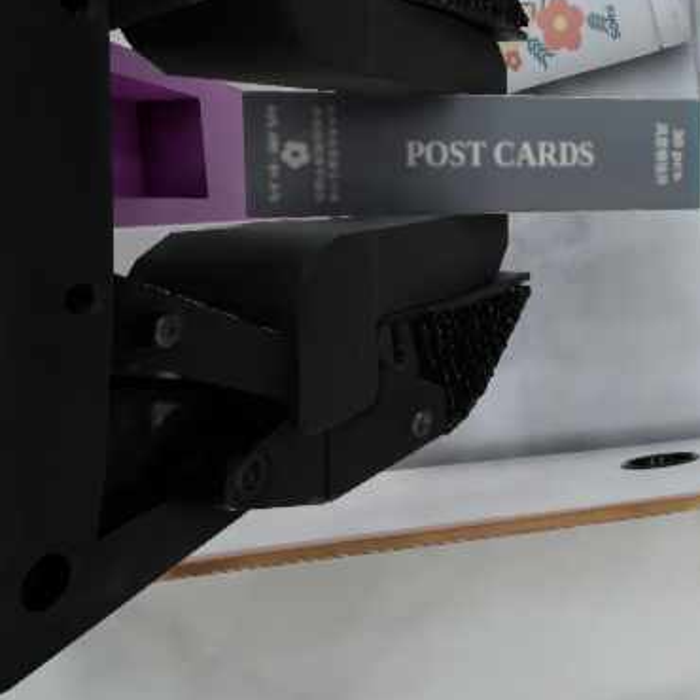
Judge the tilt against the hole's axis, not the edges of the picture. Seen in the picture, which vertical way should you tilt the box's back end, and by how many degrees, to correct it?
Up, 4.5°
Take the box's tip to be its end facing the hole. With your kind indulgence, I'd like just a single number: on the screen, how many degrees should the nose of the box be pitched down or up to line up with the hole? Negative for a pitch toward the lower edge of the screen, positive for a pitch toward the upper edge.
-4.5°
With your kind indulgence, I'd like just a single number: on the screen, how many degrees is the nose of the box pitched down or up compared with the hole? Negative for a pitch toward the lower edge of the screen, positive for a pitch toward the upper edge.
+4.5°
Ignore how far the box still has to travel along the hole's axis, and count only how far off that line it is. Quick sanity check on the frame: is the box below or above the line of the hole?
Below
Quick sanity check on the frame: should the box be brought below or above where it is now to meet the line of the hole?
Above
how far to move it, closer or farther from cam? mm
farther, 7.9 mm
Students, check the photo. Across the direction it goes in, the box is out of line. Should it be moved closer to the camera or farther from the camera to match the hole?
Farther
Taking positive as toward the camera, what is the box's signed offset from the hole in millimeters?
+7.9 mm
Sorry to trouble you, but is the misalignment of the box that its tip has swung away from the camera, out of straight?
No
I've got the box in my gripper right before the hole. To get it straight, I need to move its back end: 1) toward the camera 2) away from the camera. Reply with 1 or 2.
1
